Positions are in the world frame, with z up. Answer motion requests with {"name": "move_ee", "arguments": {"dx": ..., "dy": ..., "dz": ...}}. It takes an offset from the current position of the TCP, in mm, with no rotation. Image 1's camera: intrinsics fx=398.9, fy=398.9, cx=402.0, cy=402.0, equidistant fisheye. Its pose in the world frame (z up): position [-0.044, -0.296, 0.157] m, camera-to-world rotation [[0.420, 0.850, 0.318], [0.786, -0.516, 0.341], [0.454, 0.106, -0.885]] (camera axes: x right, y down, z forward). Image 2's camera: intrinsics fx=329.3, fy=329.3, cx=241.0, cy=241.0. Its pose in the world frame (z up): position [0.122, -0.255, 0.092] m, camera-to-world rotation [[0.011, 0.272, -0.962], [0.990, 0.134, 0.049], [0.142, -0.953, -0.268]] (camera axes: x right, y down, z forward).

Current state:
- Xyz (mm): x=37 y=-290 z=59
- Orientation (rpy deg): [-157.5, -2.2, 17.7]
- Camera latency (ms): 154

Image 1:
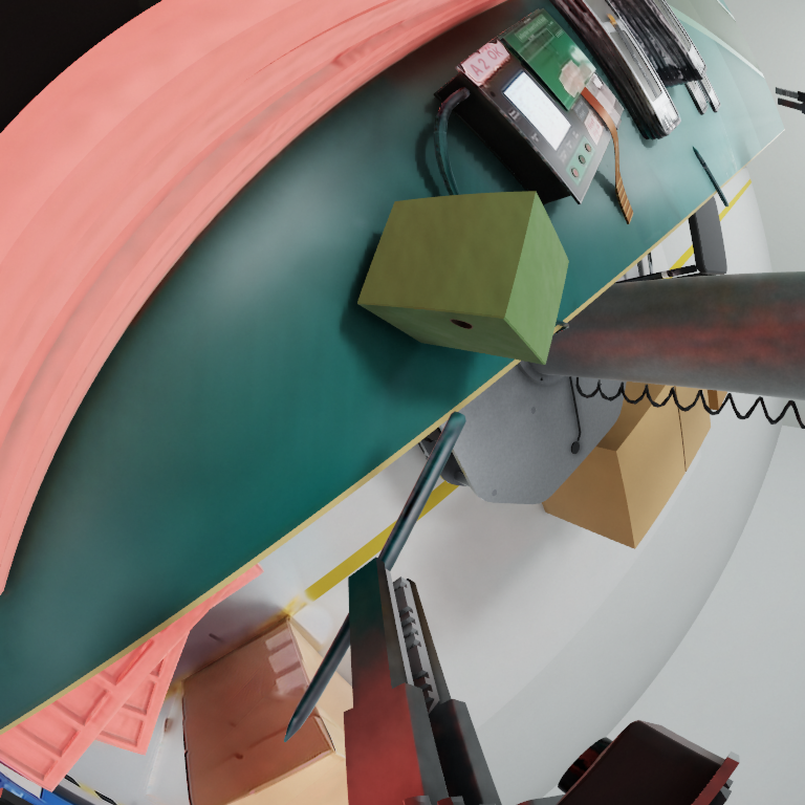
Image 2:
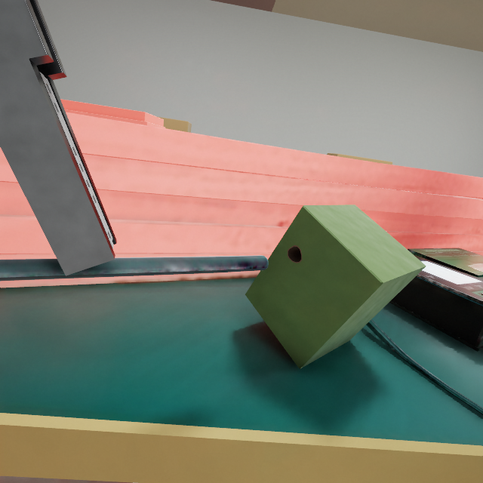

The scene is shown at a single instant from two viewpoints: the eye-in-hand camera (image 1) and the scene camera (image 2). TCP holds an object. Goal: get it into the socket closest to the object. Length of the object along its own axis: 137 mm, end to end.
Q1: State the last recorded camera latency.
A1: 154 ms
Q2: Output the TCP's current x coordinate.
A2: 37
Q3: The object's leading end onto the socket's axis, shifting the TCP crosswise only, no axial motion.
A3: {"name": "move_ee", "arguments": {"dx": -6, "dy": -5, "dz": -3}}
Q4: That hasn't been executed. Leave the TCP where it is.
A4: {"name": "move_ee", "arguments": {"dx": 0, "dy": 0, "dz": 0}}
